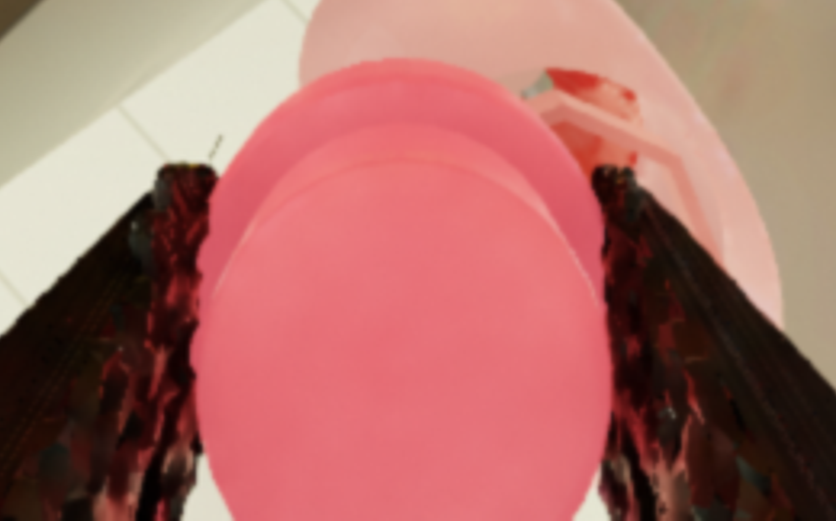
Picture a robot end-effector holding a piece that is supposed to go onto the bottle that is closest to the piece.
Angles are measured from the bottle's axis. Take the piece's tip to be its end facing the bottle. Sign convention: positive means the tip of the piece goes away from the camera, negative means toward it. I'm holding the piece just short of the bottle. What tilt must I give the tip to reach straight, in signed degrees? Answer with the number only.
-3
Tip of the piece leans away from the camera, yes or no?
Yes
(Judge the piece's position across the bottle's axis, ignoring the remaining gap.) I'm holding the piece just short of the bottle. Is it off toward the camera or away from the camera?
It's off toward the camera.
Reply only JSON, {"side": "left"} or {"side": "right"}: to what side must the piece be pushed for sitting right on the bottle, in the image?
{"side": "right"}
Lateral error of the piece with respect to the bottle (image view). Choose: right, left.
Left
